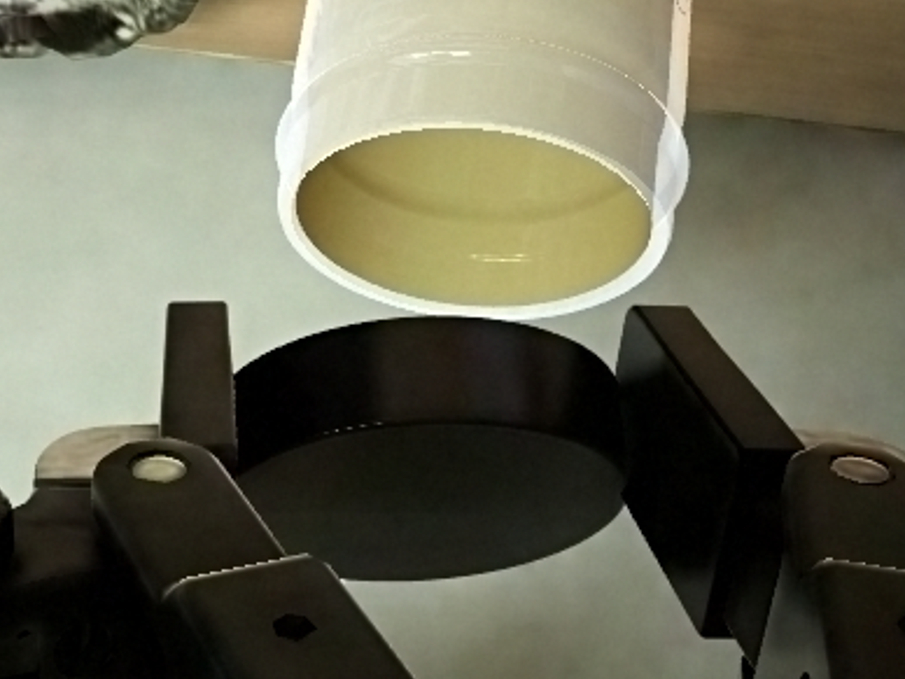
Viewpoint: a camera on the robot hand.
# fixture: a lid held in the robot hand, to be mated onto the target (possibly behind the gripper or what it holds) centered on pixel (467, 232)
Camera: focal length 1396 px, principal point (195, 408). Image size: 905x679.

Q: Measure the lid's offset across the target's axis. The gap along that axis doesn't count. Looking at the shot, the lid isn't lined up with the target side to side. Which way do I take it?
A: Right
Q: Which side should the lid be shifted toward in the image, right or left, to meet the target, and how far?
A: Right, 4.2 mm
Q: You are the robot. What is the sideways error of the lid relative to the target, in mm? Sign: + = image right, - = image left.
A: -4.2 mm
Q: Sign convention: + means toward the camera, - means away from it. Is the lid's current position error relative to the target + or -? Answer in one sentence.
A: The error is -.
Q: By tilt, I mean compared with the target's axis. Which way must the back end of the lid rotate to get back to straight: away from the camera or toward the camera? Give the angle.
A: Away from the camera, 4°
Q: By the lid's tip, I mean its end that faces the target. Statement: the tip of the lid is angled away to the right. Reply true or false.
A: false
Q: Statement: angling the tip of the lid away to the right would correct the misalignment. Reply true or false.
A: true
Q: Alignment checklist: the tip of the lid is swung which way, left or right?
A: left
